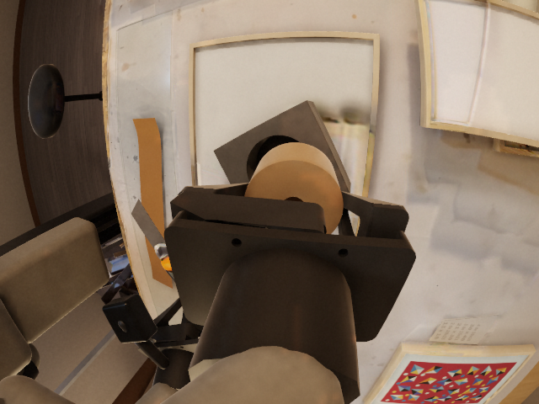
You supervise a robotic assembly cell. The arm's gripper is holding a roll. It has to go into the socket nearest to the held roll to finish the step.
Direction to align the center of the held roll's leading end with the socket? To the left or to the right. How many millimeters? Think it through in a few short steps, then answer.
Leading end at (295, 181), socket at (279, 170)
Gap along the axis ≈ 30.4 mm
Pushed straight in, it lands at (302, 173)
Its miss has a component of 22.7 px to the right
Scale that way ≈ 1.02 px/mm
Offset = 22.7 / 1.02 = 22.3 mm
Answer: left, 22.3 mm
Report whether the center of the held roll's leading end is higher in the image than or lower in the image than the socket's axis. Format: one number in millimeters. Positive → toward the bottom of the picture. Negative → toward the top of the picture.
0.8
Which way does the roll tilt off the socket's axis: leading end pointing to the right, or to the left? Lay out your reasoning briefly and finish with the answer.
Leading end at (295, 181)
30 mm back along its center line: (294, 197)
If it were straight, that would be at (286, 192)
The difference has a component of 7.6 px to the right
At about 1.32 px/mm, that's 7.6 / 1.32 = 5.8 mm
Its tail end leans asin(5.8 / 30) = 11° that way, so its leading end points to the left
Answer: left
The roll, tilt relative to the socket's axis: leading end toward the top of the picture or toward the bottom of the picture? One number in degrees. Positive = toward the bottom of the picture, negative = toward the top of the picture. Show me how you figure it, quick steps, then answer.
Leading end at (295, 181)
30 mm back along its center line: (294, 197)
If it were straight, that would be at (286, 192)
The difference has a component of 4.3 px toward the bottom of the picture
At about 1.29 px/mm, that's 4.3 / 1.29 = 3.3 mm
Its tail end leans asin(3.3 / 30) = 6° that way, so its leading end points toward the top of the picture
Answer: -6
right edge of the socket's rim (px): (315, 173)
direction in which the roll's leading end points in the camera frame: [0.12, -0.45, 0.89]
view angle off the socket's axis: 21°
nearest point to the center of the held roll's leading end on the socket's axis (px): (270, 178)
